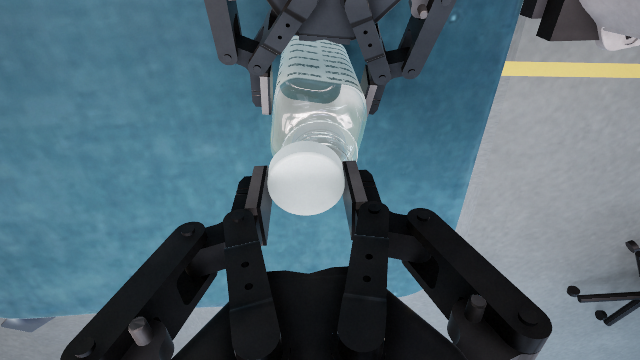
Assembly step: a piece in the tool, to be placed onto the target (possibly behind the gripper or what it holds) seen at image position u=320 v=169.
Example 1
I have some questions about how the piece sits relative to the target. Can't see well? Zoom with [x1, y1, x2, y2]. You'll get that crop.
[220, 80, 380, 240]
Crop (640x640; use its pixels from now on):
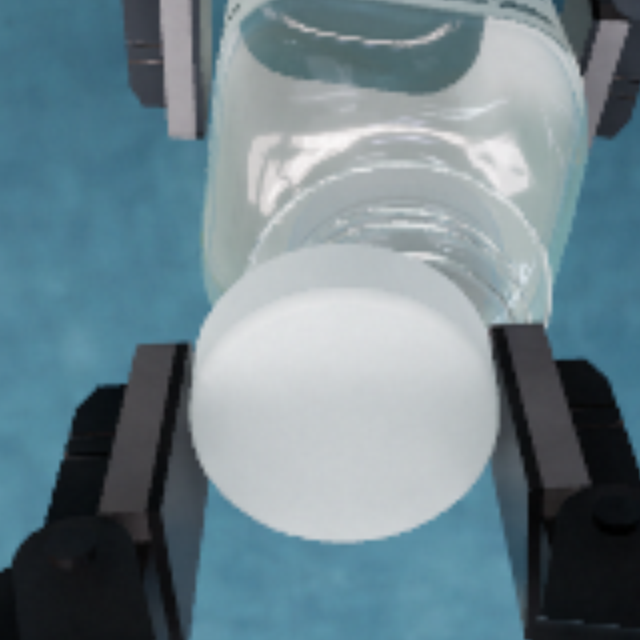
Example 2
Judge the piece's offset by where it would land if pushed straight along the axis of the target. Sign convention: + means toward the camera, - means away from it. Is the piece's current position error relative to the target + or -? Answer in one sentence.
The error is +.
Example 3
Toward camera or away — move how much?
1 mm away from the camera.
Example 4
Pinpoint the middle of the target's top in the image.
(402, 357)
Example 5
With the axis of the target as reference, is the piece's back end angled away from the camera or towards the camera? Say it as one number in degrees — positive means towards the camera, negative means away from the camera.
1
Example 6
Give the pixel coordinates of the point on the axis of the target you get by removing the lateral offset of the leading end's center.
(404, 378)
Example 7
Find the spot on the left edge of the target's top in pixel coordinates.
(281, 364)
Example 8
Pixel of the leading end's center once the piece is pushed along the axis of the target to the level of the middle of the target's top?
(343, 354)
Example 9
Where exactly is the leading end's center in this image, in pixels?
(344, 375)
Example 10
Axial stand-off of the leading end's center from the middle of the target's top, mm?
5 mm
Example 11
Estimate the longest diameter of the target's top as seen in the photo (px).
242 px
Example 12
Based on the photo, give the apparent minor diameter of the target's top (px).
198 px
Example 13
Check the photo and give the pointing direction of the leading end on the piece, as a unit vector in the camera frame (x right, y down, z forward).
[-0.05, -0.57, 0.82]
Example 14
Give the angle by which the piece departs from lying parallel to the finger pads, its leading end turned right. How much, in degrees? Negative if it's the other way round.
0
